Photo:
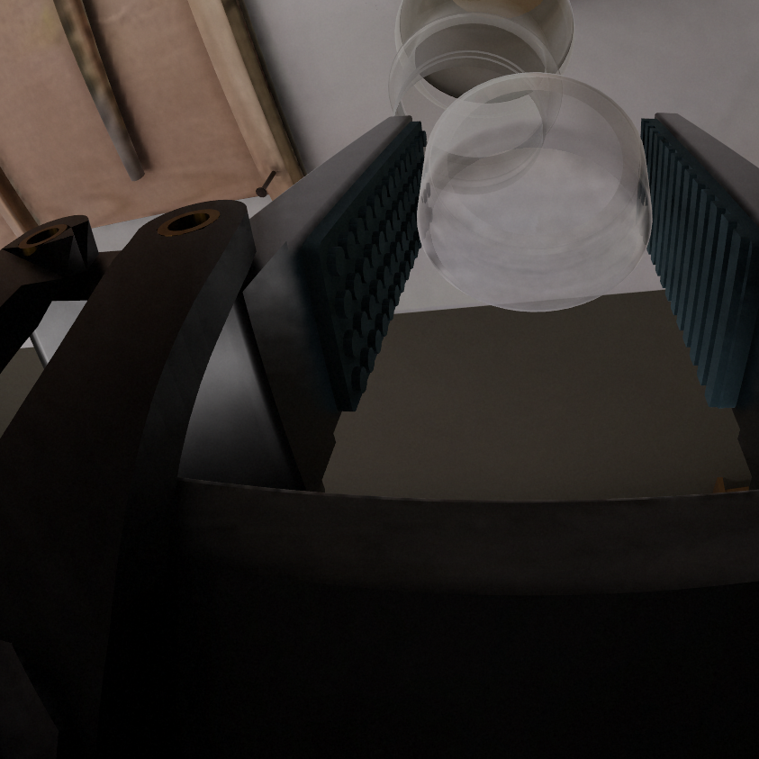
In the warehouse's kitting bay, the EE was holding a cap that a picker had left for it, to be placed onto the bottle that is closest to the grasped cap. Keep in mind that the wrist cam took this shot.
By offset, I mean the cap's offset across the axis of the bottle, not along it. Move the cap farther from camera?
Yes

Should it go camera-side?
No.

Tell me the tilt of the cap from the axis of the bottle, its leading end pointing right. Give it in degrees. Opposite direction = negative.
1

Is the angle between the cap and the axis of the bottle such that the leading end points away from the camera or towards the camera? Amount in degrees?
0°

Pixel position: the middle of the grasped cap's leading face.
(535, 168)

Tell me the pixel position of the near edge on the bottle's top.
(471, 56)

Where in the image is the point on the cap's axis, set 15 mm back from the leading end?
(534, 217)

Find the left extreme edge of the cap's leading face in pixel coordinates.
(425, 161)

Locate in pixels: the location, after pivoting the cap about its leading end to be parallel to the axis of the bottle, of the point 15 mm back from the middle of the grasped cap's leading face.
(535, 217)

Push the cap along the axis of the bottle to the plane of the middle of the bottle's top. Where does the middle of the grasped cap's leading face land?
(534, 127)
